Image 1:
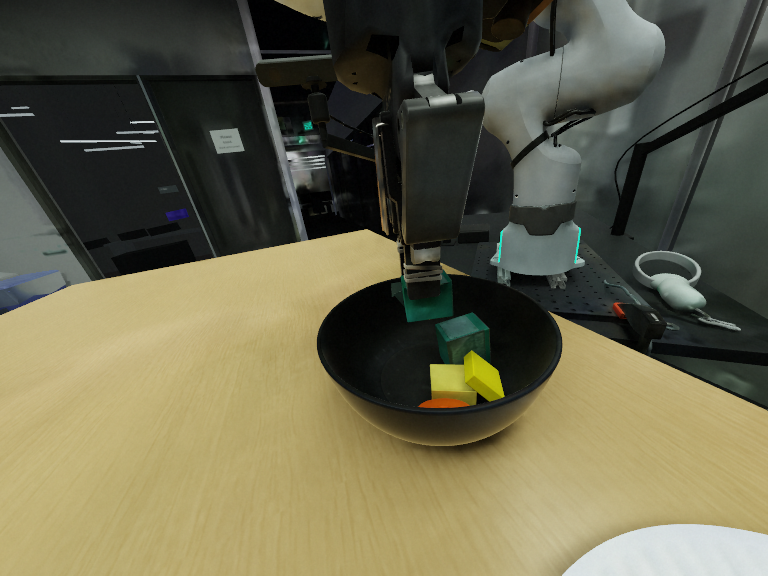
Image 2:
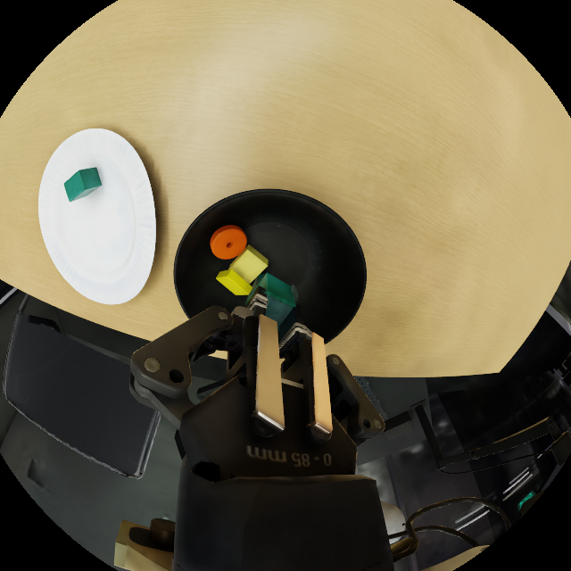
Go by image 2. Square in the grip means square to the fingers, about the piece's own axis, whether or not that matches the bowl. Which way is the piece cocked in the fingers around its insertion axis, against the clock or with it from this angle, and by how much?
With the clock, 3°
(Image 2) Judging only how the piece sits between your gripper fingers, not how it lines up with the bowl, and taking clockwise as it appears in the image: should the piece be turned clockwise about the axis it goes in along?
No
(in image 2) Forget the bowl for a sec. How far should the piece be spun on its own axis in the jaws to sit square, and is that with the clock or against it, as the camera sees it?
3 degrees against the clock
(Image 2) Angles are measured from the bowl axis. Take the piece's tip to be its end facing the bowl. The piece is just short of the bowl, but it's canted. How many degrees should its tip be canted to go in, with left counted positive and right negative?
-2°
